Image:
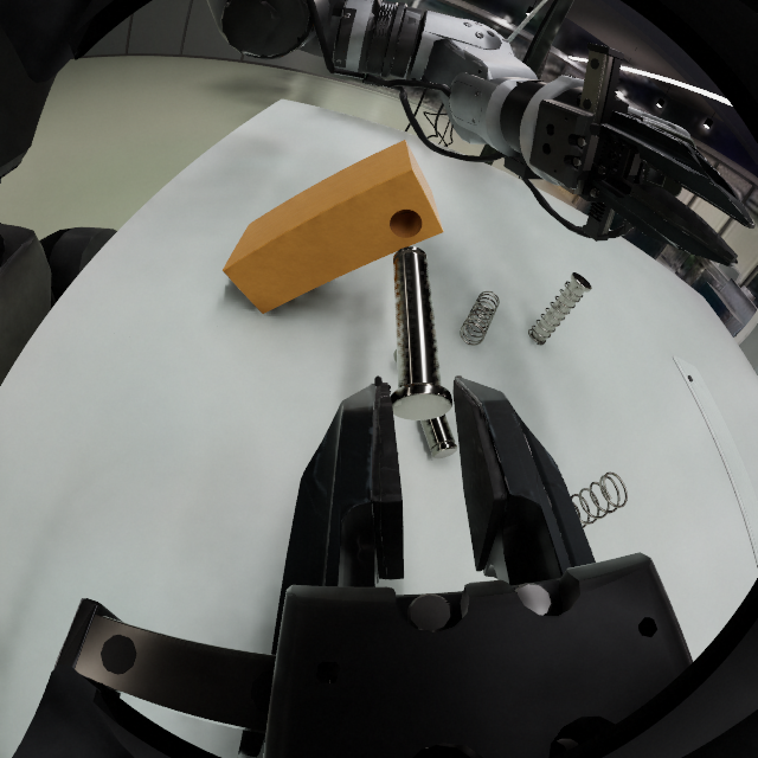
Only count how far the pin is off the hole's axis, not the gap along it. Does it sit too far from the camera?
No.
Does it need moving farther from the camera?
Yes.
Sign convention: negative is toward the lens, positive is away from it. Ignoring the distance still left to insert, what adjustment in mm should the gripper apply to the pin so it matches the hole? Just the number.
2.3
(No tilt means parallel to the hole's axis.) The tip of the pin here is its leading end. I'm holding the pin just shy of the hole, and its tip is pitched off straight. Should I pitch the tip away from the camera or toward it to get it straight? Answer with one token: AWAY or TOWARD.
AWAY
